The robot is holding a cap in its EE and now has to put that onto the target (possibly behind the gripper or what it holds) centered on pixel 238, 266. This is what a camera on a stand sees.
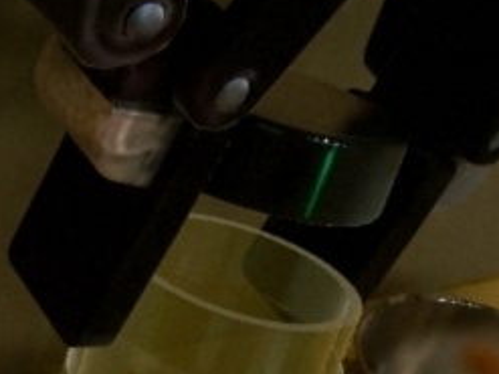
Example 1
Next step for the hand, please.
Move the cap 5.1 mm right and 5.8 mm to the near side. Then guide it straight on.
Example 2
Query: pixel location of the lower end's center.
(238, 162)
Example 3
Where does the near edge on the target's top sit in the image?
(223, 315)
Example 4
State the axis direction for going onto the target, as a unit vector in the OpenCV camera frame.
[-0.26, 0.86, 0.43]
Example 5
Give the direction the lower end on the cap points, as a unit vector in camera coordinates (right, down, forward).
[-0.28, 0.87, 0.41]
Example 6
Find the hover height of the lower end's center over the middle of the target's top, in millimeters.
13.5
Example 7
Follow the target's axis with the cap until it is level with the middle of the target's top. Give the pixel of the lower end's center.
(211, 243)
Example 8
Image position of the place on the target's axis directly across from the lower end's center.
(268, 184)
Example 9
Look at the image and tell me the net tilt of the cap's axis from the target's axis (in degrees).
2
